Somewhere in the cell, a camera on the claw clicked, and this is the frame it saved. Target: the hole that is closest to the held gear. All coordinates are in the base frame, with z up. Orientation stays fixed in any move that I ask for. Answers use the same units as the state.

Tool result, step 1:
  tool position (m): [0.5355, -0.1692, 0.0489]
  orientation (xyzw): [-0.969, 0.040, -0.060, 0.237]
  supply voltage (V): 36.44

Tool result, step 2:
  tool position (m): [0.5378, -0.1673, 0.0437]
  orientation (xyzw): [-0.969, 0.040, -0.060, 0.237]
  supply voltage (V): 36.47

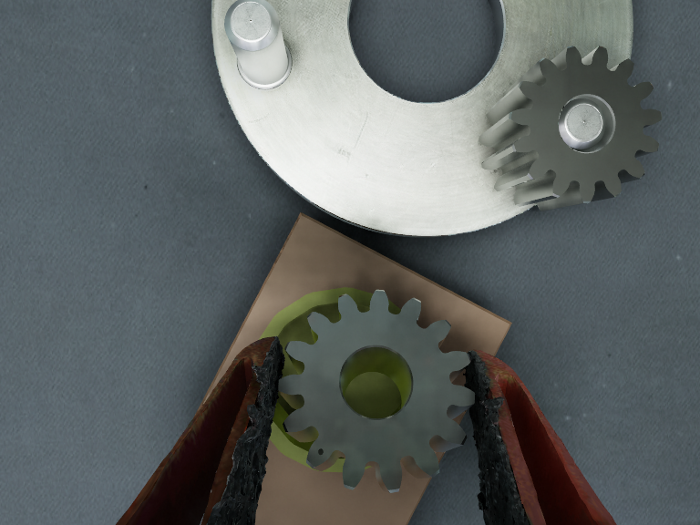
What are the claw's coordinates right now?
[0.5378, -0.1673, 0.0437]

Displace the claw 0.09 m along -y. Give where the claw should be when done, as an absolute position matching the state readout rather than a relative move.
[0.5378, -0.2573, 0.0437]
